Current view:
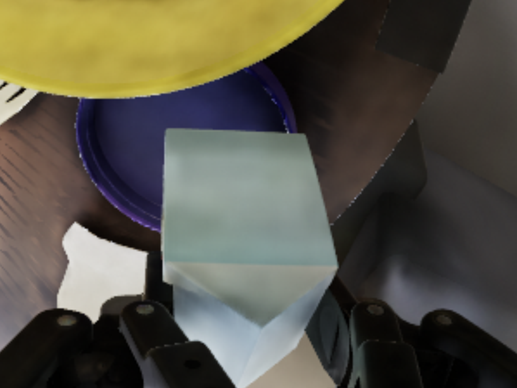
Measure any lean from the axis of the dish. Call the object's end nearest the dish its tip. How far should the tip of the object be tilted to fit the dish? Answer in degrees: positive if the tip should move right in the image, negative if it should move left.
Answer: +18°
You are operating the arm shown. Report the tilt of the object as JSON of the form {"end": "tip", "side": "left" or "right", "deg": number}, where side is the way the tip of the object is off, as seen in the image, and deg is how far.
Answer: {"end": "tip", "side": "left", "deg": 18}
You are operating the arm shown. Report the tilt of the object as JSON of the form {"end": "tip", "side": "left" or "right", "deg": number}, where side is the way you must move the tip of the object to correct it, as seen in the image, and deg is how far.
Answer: {"end": "tip", "side": "right", "deg": 18}
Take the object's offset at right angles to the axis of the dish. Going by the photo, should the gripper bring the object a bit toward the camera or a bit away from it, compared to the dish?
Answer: A bit away from the camera, 6.7 mm.
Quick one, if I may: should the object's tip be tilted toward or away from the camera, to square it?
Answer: Away
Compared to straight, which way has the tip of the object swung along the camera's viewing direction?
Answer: Toward the camera
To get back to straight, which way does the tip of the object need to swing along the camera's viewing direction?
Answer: Away from the camera
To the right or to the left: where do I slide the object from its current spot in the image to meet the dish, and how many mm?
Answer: To the left, 21.5 mm
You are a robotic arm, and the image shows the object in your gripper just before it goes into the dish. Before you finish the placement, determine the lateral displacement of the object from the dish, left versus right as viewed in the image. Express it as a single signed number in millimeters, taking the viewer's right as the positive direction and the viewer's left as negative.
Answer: +21.5 mm
